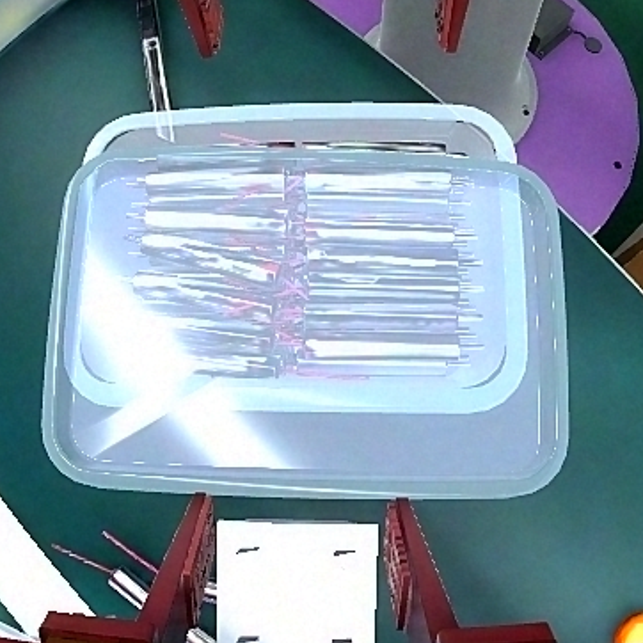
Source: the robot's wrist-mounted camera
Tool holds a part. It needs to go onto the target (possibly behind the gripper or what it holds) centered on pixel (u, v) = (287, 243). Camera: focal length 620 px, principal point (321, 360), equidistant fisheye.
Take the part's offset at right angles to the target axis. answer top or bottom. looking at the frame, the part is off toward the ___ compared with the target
bottom
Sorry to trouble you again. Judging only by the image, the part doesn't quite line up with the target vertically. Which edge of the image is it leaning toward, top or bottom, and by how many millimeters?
Bottom, 31 mm
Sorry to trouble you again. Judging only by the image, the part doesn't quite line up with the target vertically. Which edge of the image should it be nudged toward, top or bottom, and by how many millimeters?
Top, 31 mm
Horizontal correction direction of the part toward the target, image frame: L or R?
L
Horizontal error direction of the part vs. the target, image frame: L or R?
R
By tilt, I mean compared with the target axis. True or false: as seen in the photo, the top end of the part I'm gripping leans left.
False
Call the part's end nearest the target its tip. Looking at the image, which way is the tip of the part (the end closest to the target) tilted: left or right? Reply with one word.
left
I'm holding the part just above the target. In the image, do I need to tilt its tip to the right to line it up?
Yes
